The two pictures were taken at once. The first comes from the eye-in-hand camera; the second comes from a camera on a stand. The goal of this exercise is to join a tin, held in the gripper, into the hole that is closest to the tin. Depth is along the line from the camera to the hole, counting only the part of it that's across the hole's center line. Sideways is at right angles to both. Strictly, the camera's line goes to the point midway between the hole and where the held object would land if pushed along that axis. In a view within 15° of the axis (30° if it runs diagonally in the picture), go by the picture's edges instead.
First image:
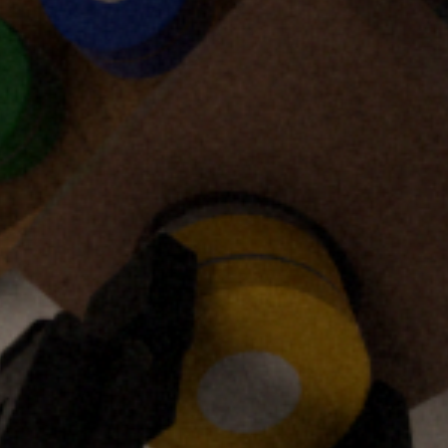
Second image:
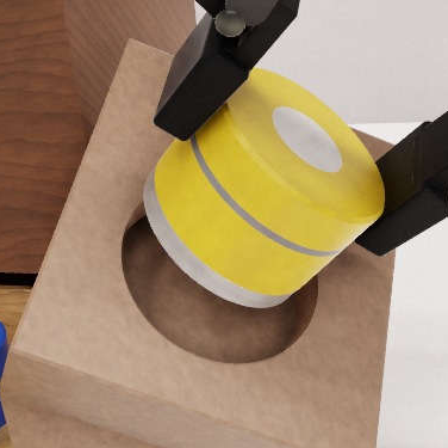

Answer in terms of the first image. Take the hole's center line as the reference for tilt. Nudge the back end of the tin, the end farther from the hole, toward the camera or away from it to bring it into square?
Away from it
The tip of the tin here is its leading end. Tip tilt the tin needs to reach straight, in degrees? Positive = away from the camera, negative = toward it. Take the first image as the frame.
-11°
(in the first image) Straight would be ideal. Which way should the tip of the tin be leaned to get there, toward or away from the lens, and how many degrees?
Toward the lens, 11°
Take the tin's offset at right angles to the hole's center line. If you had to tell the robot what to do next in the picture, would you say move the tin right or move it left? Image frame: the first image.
I'd say move it right.
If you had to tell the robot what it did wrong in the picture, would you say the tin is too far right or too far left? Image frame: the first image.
I'd say it's too far left.
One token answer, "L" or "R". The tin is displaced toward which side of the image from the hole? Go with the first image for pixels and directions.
L
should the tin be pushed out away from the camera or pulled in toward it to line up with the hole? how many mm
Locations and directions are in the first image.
pushed out away from the camera, 4.1 mm
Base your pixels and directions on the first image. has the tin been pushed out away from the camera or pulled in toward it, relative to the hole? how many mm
pulled in toward the camera, 4.1 mm
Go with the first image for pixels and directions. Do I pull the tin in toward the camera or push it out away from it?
Push it out away from the camera, 4.1 mm.
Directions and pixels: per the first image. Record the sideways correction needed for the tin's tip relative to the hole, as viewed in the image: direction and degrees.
Right, 18°
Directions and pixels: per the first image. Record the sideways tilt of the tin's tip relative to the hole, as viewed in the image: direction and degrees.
Left, 18°
